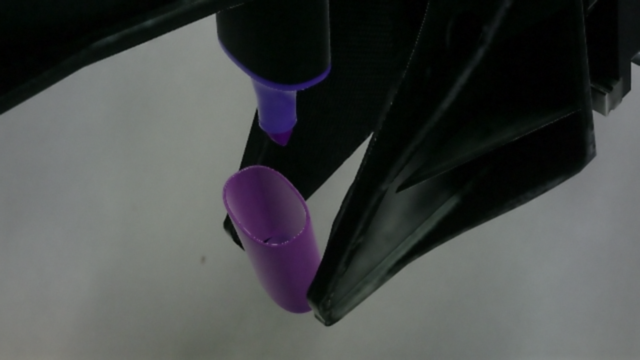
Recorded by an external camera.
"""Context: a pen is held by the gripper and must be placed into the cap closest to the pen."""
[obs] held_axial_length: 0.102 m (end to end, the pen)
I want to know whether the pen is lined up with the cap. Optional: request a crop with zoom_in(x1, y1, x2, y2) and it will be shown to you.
zoom_in(180, 40, 440, 300)
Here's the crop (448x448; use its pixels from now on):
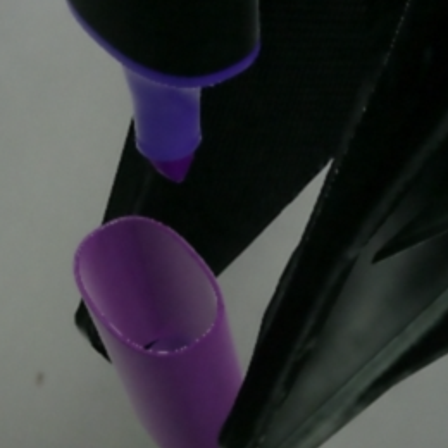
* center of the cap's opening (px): [146, 283]
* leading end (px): [170, 179]
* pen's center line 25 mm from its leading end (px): [160, 22]
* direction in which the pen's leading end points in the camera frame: [0.02, 0.69, 0.72]
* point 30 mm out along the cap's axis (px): [91, 133]
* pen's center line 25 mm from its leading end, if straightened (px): [124, 35]
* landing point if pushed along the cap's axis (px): [201, 275]

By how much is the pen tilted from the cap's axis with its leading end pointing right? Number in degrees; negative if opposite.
-10

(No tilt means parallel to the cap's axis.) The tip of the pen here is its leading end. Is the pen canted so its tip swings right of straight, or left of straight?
Left

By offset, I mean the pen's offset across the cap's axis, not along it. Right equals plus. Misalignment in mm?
7.4 mm
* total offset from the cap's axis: 7.6 mm
